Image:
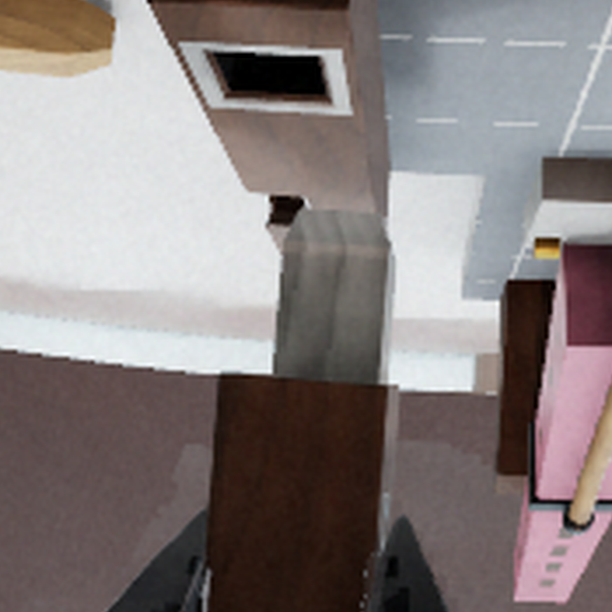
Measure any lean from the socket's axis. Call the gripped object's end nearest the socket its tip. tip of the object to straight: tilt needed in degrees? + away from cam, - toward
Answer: +6°
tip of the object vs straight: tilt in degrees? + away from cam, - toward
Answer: -6°
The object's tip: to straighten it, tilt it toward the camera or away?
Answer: Away, by 6°.
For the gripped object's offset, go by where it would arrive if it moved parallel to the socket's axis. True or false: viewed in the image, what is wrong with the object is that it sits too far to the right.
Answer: True
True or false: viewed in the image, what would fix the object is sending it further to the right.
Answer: False
